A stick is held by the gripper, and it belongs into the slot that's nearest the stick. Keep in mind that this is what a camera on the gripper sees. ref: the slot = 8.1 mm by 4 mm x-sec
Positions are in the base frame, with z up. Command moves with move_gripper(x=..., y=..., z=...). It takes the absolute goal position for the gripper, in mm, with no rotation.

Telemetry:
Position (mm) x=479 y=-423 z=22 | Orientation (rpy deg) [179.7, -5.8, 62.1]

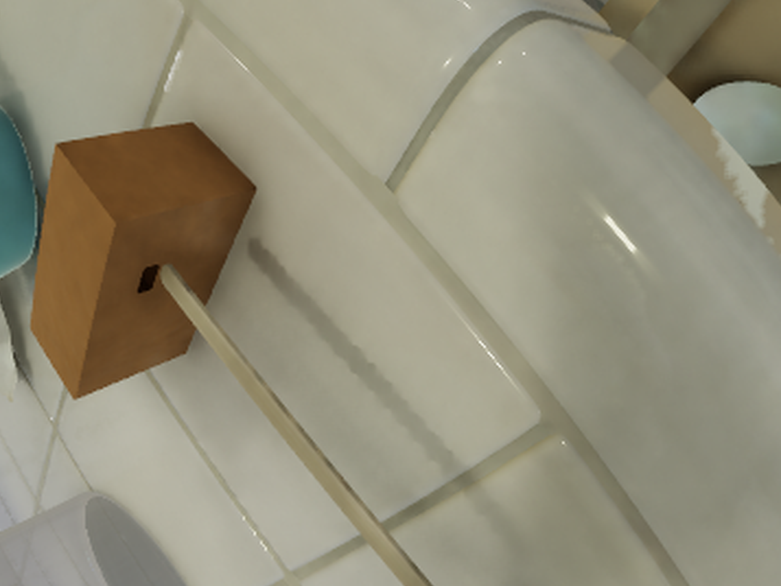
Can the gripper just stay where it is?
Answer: move_gripper(x=479, y=-423, z=22)
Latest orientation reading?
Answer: [179.7, -5.8, 62.1]
